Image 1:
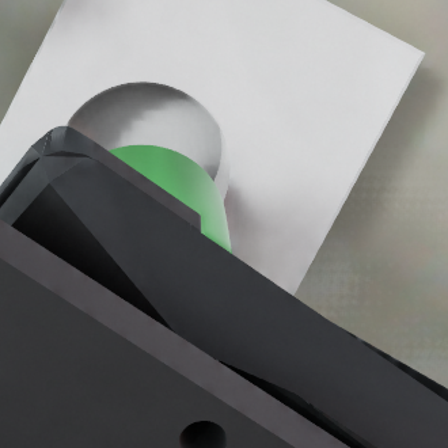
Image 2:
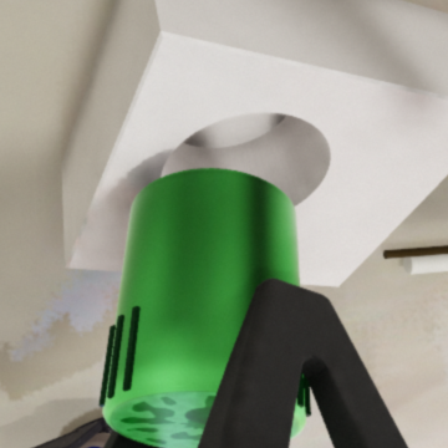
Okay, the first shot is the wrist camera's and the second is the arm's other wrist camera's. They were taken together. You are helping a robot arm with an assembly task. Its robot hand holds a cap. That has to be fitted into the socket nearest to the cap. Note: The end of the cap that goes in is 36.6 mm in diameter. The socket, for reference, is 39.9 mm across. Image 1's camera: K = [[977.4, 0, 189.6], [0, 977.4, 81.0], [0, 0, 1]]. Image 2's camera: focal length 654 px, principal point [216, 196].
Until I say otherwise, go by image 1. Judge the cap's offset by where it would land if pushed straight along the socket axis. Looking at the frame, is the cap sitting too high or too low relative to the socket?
Too low
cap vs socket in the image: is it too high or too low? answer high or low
low
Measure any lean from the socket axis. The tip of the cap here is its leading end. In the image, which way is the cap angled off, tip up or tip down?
Tip up
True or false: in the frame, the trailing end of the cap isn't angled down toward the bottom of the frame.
False
